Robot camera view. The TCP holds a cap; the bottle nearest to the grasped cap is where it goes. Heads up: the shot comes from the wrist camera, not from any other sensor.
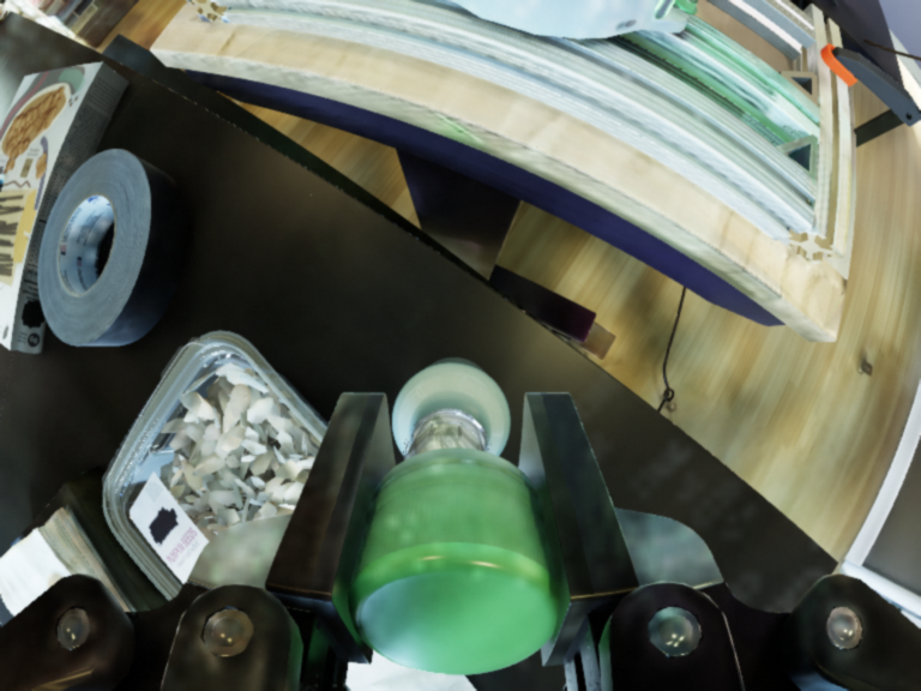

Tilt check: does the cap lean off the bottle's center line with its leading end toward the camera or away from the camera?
Toward
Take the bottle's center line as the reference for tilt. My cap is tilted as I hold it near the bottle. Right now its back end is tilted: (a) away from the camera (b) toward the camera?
a
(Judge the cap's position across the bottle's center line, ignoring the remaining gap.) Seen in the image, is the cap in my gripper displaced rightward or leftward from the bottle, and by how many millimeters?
Rightward, 2.4 mm
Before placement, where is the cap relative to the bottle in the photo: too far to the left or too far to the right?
It's too far to the right.
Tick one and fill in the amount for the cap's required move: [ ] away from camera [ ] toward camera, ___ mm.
Away from camera, 4.9 mm
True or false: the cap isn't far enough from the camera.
True
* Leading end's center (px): (456, 519)
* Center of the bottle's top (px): (445, 474)
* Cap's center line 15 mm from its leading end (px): (455, 594)
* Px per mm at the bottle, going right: 4.2
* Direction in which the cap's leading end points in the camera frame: [0.00, -0.25, 0.97]
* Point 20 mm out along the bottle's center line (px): (442, 506)
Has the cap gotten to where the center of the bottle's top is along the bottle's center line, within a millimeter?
No
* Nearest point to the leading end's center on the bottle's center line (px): (438, 546)
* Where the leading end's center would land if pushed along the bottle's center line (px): (457, 456)
